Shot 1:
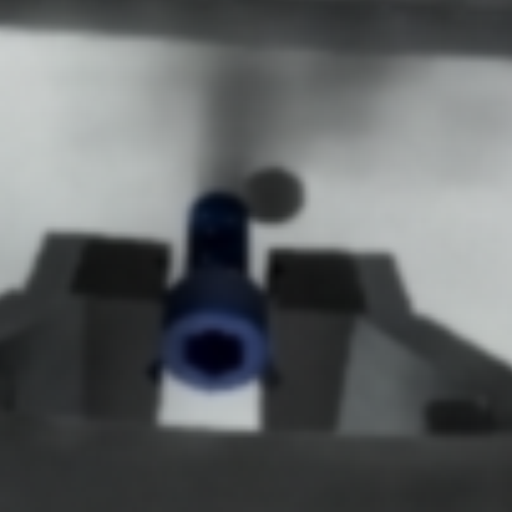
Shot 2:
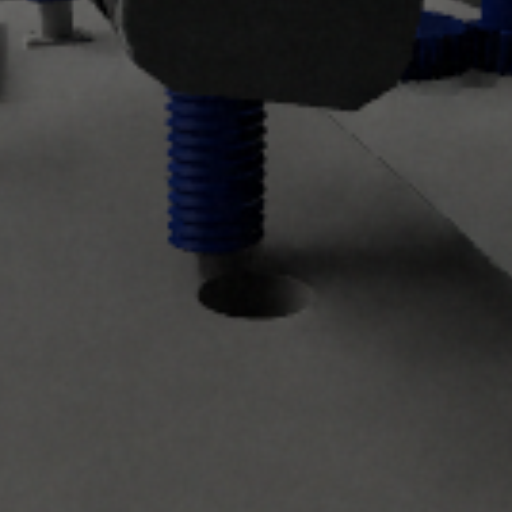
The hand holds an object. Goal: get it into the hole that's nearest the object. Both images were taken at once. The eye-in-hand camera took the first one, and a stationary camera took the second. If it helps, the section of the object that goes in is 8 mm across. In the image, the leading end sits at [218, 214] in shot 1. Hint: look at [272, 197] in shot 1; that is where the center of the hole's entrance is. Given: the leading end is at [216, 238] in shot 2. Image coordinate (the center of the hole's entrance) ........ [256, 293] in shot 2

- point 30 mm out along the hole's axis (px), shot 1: [283, 345]
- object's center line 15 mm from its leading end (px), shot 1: [216, 281]
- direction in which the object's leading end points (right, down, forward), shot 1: [0.02, -0.39, 0.92]
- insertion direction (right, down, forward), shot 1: [0.01, -0.40, 0.91]
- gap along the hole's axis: 2.1 mm
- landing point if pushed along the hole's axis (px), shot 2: [216, 261]
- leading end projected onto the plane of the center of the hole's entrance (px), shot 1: [219, 205]
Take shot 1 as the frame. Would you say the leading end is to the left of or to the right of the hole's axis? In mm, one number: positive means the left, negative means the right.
+7.4
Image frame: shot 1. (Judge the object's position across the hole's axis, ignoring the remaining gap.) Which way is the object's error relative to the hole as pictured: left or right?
Left
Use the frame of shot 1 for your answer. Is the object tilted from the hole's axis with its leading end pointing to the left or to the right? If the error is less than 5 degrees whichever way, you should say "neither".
neither
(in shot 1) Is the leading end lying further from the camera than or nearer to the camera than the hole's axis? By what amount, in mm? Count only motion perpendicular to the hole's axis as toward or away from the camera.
1.0 mm further
